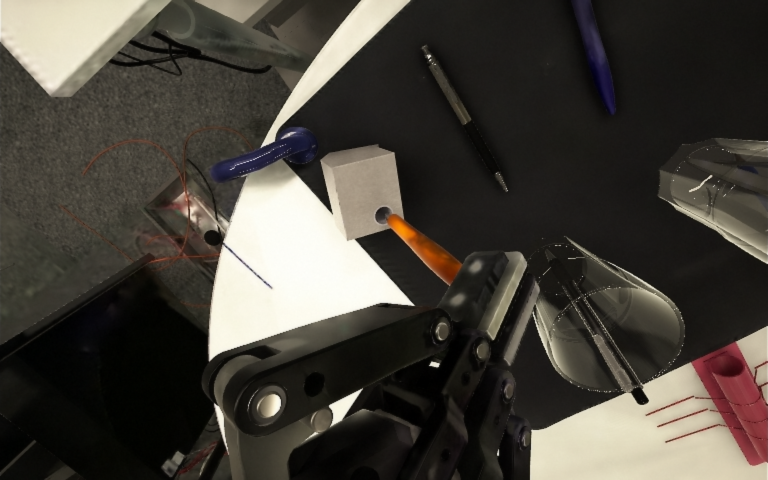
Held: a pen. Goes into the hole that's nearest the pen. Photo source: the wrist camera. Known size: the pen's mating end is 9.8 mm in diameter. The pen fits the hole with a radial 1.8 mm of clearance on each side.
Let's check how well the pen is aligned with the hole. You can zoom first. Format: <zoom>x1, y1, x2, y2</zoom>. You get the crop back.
<zoom>340, 160, 440, 260</zoom>
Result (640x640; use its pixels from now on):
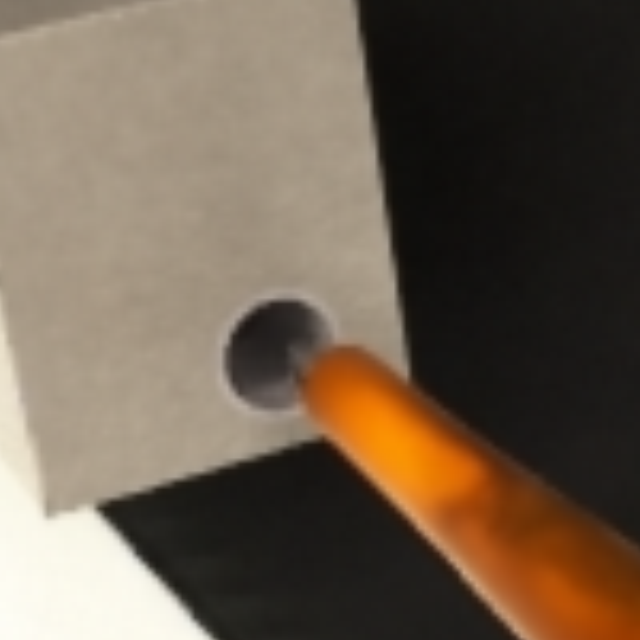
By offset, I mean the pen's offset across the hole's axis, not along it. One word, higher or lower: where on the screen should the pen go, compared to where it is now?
lower
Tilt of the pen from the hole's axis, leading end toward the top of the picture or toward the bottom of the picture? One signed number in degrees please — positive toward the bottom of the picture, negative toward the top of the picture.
2
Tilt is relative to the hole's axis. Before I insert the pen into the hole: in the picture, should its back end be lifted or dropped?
Dropped
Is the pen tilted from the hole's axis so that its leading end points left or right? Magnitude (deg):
Right, 4 degrees
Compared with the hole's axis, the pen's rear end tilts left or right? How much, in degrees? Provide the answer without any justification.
Left, 4 degrees
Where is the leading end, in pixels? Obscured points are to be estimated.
(298, 348)
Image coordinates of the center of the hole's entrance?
(279, 355)
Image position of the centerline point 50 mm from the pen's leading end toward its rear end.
(448, 479)
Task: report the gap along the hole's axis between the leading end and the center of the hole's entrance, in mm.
3.0 mm
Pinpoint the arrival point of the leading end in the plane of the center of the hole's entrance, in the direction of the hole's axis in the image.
(288, 341)
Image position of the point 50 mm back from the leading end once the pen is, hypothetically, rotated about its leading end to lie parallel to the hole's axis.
(485, 494)
